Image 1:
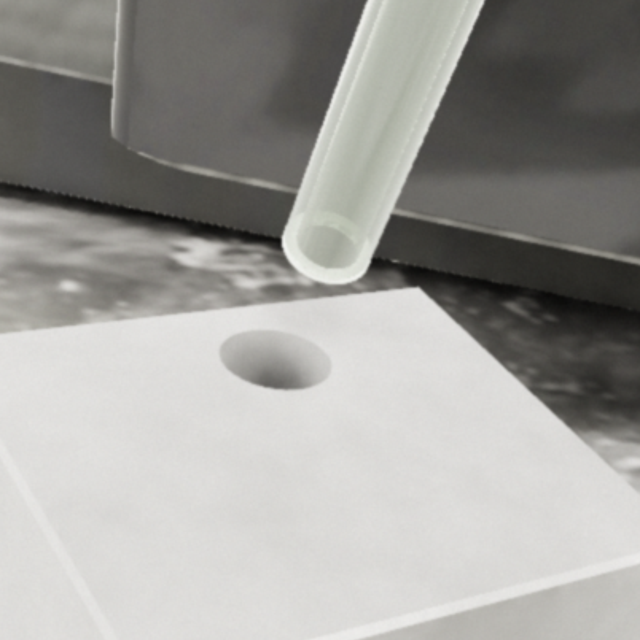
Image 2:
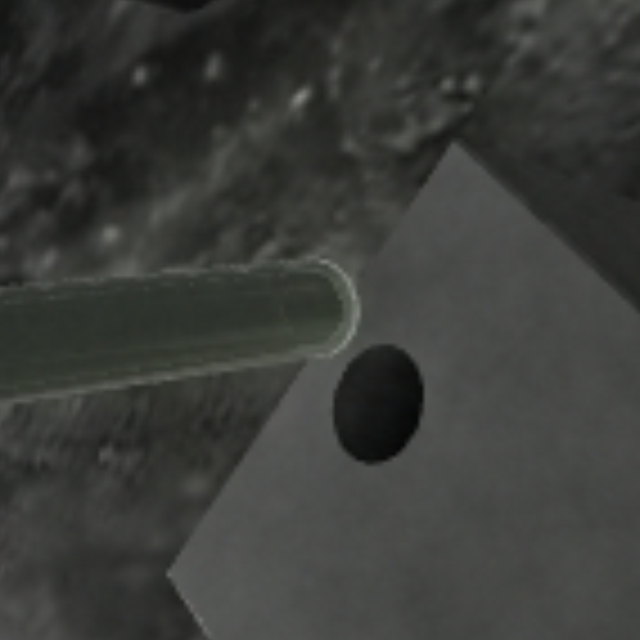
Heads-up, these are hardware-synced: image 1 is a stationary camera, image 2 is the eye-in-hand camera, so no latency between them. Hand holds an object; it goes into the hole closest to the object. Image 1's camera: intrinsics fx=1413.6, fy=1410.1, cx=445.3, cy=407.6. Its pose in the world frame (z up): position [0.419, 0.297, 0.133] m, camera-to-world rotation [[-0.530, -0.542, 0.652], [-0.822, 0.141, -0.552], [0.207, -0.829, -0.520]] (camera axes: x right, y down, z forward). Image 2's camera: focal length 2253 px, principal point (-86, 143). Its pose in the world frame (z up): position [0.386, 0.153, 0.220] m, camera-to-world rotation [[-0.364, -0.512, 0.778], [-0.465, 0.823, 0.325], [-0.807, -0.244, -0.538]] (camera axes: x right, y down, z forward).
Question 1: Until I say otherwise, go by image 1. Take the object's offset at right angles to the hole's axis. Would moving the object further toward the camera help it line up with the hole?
Yes

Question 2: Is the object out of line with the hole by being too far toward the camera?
No

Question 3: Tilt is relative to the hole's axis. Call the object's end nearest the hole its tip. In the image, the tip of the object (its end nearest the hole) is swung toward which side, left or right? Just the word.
left

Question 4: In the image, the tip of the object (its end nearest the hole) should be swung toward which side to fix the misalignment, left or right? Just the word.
right

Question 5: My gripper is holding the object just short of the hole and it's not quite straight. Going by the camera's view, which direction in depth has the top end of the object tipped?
Toward the camera
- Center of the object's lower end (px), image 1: (326, 249)
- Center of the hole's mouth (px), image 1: (276, 359)
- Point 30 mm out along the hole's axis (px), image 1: (320, 97)
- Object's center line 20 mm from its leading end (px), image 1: (379, 115)
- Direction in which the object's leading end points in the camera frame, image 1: [-0.33, 0.57, 0.75]
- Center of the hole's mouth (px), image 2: (377, 403)
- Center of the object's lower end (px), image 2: (315, 308)
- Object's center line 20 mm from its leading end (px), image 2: (201, 321)
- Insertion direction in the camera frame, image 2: [0.81, 0.24, 0.54]
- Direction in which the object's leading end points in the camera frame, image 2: [0.66, -0.01, 0.75]
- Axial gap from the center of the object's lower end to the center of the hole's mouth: 10.6 mm
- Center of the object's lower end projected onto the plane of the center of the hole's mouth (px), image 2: (390, 329)
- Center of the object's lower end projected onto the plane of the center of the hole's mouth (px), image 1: (310, 333)

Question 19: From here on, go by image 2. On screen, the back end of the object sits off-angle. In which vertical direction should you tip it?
Up

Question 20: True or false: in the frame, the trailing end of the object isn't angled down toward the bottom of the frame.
False

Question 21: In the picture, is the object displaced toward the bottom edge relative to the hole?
No

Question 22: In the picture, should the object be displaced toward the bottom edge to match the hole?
Yes
